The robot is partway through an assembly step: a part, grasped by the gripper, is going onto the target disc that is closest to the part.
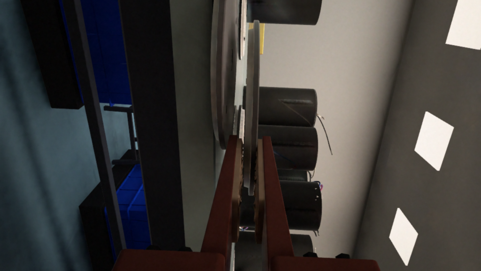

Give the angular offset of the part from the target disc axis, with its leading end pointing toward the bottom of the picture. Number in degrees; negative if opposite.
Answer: +1.1

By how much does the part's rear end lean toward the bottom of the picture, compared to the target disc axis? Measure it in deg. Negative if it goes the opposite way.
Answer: -1.1

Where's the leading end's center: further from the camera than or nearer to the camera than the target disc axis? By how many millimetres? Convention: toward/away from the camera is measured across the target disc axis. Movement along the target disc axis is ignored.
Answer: Can't tell exactly from this view: somewhere between 4.0 mm further and 25.0 mm further. A closer look or another angle would help.
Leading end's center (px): (246, 109)
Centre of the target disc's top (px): (232, 60)
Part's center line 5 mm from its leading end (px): (255, 110)
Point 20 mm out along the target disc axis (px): (270, 61)
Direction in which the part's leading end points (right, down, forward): [-1.00, -0.03, 0.02]
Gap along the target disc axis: 8.4 mm
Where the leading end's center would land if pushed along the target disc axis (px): (231, 109)
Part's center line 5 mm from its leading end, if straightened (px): (255, 110)
